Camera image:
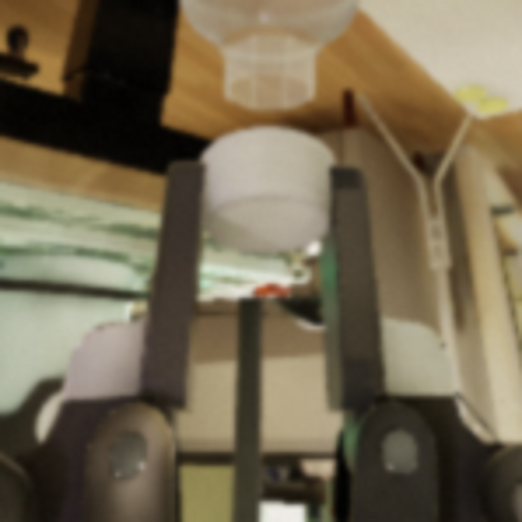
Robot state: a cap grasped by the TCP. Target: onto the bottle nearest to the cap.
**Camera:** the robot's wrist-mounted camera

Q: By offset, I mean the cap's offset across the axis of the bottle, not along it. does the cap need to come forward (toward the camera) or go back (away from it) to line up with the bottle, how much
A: back, 4.4 mm
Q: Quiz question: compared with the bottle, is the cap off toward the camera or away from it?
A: Toward it
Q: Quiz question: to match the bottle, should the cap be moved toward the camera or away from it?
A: Away from it
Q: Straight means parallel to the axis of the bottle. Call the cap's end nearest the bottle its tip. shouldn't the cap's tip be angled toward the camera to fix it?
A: yes
